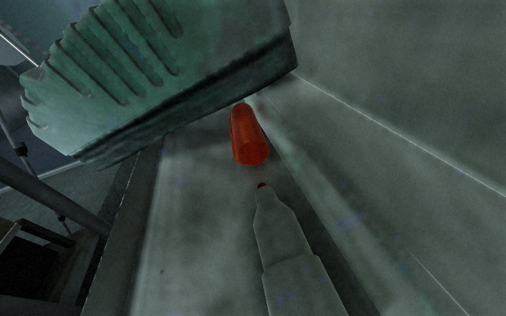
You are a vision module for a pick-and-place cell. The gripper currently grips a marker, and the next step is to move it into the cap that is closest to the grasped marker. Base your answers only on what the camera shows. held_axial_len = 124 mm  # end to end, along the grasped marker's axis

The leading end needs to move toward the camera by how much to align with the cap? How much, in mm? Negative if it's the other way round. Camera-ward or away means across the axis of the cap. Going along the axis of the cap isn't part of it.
0.4
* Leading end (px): (261, 184)
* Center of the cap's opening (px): (252, 153)
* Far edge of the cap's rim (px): (255, 164)
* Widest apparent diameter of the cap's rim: 30 px
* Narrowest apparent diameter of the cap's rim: 23 px
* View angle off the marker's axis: 50.4 degrees
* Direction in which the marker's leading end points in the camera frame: [-0.22, -0.63, 0.75]
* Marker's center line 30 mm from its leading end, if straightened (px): (284, 269)
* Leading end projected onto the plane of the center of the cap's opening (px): (253, 154)
